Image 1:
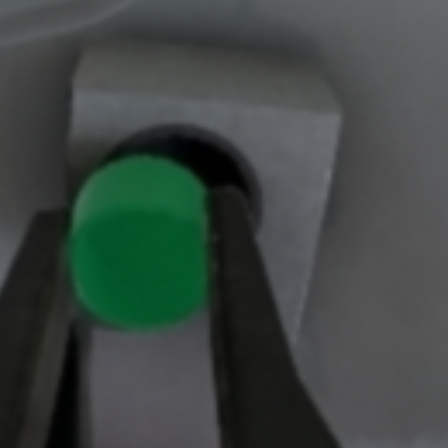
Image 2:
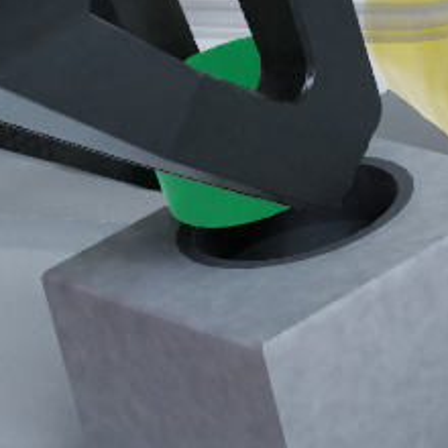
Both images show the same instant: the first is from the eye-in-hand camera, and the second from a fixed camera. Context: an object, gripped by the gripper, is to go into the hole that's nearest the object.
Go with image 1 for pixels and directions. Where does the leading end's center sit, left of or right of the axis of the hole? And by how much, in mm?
Left, 4.5 mm

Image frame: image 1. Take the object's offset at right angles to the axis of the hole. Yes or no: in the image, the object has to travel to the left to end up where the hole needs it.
No

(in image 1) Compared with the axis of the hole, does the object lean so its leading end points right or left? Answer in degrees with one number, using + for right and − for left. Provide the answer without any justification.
0
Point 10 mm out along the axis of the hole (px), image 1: (175, 242)
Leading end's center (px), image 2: (260, 174)
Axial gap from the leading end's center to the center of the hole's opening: 3.7 mm
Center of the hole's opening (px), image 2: (294, 210)
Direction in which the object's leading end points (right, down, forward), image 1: [0.09, -0.59, 0.81]
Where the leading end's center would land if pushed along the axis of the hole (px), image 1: (145, 208)
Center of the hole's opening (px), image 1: (175, 209)

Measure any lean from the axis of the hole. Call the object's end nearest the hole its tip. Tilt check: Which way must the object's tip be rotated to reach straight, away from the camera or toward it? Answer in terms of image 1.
The tip must be rotated 7° away from the camera.

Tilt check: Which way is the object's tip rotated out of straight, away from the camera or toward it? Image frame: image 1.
The tip is rotated 7° toward the camera.
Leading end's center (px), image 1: (144, 220)
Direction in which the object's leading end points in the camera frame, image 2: [0.29, 0.87, 0.40]
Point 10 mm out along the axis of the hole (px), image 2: (275, 129)
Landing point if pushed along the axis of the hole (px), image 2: (267, 204)
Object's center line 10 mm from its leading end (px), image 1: (141, 261)

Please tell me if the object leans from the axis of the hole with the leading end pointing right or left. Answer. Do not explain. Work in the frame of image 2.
Right
